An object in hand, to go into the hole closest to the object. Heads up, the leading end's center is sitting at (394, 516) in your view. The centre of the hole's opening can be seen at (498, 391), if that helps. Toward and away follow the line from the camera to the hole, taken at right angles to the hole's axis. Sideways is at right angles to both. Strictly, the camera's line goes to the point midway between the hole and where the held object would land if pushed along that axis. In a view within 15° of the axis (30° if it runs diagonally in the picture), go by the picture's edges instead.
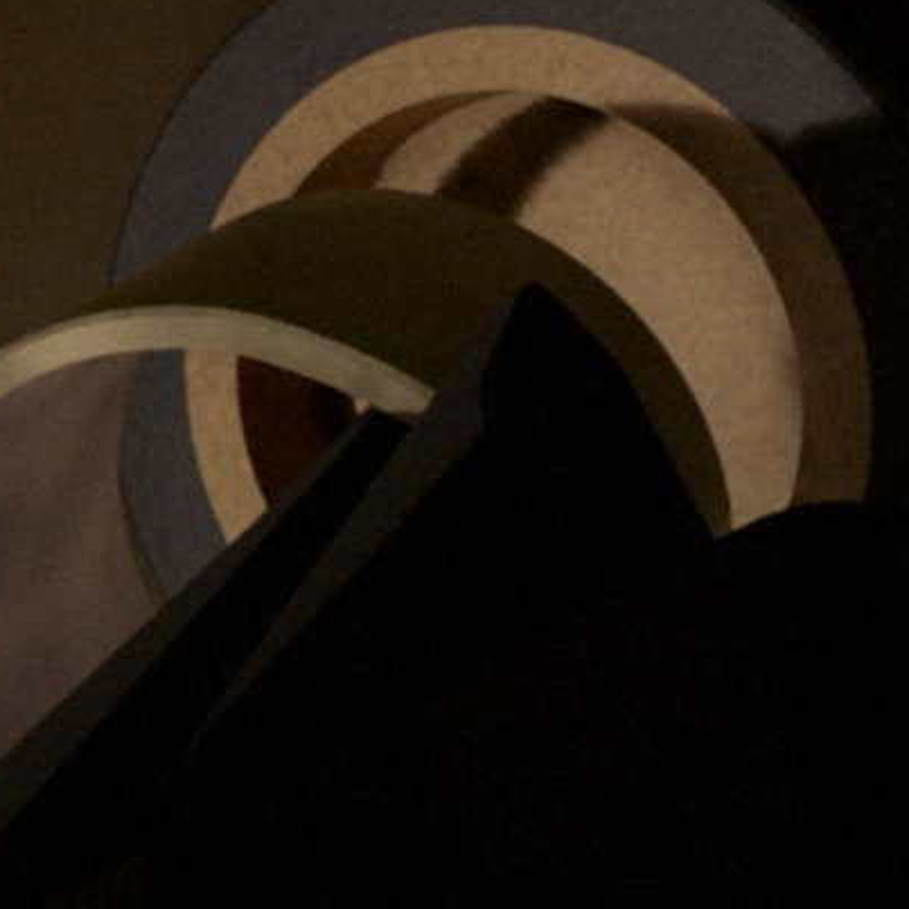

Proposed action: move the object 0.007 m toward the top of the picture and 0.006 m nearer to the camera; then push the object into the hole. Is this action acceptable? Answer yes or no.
No. Swing the object's tail end 10.5° toward the top of the picture, pivoting on its leading end. Then make that move, and guide it straight in.
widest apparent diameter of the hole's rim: 612 px
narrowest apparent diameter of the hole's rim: 552 px
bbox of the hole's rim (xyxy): [236, 90, 801, 691]
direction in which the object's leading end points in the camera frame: [0.26, -0.19, 0.95]
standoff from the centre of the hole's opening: 0.034 m
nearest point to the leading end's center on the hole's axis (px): (400, 445)
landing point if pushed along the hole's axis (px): (493, 451)
